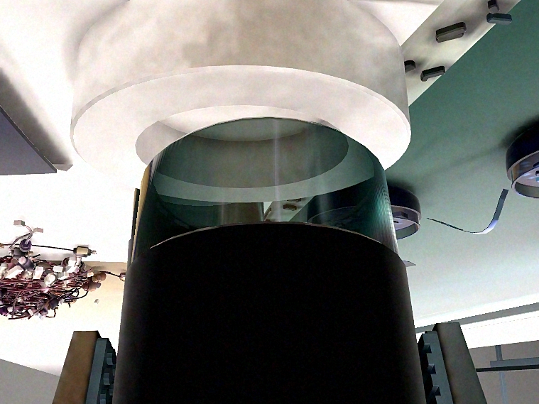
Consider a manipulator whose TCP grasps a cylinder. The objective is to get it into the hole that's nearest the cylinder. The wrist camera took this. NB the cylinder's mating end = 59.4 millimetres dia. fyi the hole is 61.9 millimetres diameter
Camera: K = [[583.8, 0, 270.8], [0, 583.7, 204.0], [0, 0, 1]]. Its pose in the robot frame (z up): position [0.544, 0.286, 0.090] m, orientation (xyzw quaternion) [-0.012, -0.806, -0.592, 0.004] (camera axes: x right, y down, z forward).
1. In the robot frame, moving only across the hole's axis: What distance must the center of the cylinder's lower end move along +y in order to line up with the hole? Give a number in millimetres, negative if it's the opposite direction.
+24.1
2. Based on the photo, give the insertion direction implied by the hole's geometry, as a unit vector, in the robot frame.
[0.00, 0.00, -1.00]
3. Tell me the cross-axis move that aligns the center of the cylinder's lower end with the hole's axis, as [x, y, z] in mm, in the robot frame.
[6.6, 24.1, 0.0]
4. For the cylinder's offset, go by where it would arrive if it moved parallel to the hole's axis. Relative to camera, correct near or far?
Far
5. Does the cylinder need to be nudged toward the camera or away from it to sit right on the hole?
Away from it
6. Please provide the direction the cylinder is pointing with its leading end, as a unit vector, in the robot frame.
[0.01, 0.21, -0.98]
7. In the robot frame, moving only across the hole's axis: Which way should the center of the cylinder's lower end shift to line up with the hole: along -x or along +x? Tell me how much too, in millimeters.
6.6 mm +x
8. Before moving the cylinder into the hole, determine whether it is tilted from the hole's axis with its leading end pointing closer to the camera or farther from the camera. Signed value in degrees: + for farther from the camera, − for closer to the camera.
+12
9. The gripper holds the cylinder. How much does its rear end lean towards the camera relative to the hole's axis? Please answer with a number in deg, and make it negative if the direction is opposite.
+12
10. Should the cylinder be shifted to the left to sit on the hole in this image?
Yes
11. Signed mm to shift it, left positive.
5.6 mm
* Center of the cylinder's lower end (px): (264,184)
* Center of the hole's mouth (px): (242,153)
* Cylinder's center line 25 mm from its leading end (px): (266,278)
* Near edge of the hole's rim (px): (240,105)
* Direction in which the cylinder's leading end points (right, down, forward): [-0.03, -0.87, 0.49]
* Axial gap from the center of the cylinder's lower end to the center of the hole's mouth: 18.3 mm
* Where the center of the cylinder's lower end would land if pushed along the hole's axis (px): (262,117)
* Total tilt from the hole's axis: 12°
